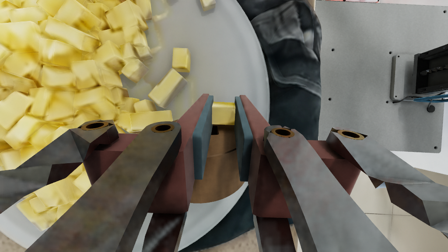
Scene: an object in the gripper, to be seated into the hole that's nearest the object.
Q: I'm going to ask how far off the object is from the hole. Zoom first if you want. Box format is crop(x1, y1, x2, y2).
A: crop(150, 60, 270, 180)
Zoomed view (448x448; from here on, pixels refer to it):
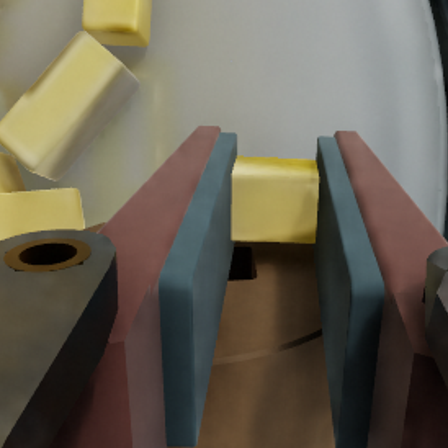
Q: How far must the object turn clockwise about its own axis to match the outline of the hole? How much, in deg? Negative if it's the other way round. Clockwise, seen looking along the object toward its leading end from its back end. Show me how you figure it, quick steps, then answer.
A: Across its leading end, its midline runs from [212, 228] to [322, 232]
Matched to the hole, that would run from [212, 228] to [322, 231]
So it's rolled about 0°
Answer: 0
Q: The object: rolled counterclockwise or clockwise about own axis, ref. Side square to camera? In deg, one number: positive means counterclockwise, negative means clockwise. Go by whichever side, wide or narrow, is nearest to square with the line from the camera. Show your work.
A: Across its leading end, its midline runs from [212, 228] to [322, 232]
Square to the camera, that would run from [213, 226] to [322, 234]
So it's rolled about 7° counterclockwise
Answer: 7
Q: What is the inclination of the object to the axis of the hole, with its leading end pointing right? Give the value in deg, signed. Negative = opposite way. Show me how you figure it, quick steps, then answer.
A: Leading end at [268, 230]
10 mm back along its center line: [272, 176]
If it were straight, that would be at [267, 176]
The difference has a component of 4.6 px right
At about 5.78 px/mm, that's 4.6 / 5.78 = 0.8 mm
Its back end leans asin(0.8 / 10) = 5° that way, so its leading end points left
Answer: -5
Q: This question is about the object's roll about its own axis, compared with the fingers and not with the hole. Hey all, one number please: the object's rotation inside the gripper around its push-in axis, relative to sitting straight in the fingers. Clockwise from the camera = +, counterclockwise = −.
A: -7°
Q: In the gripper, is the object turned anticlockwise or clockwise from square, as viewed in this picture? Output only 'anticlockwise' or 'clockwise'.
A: anticlockwise
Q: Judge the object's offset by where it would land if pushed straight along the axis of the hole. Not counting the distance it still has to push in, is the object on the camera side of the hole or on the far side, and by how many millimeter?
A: On the far side, 2.2 mm.
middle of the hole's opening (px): [195, 264]
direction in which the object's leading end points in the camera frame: [-0.08, 0.93, 0.37]
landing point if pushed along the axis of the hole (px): [268, 256]
